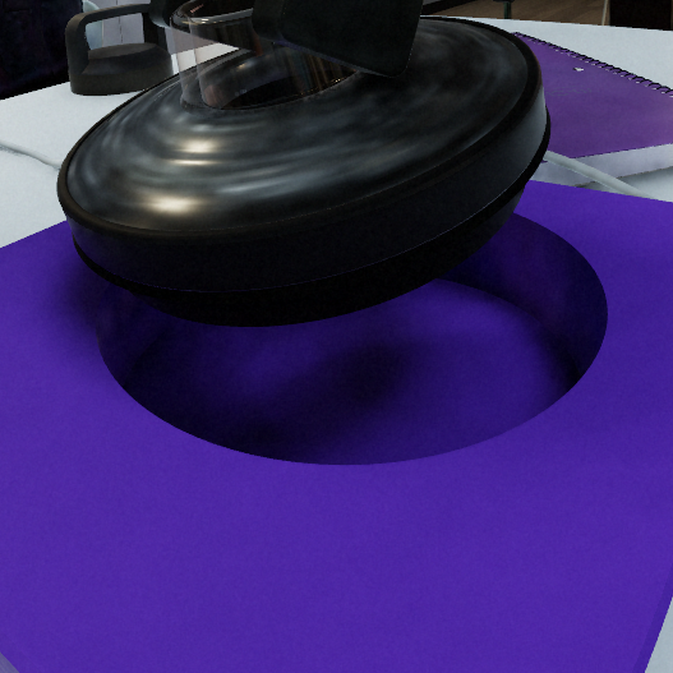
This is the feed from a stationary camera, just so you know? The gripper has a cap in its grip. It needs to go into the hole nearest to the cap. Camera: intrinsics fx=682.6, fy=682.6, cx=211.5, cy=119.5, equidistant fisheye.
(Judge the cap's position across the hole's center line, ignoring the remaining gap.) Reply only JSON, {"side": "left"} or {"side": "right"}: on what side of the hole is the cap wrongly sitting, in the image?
{"side": "left"}
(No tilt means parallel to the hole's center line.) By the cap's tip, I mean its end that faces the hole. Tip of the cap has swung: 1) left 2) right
2
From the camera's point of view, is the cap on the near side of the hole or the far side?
The far side.
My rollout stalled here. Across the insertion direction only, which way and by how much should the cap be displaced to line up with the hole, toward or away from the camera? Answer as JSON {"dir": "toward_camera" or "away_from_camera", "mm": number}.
{"dir": "toward_camera", "mm": 7.6}
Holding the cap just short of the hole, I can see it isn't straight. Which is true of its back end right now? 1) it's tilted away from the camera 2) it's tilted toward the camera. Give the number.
2
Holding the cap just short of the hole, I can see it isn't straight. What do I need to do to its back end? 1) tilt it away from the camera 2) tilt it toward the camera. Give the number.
1
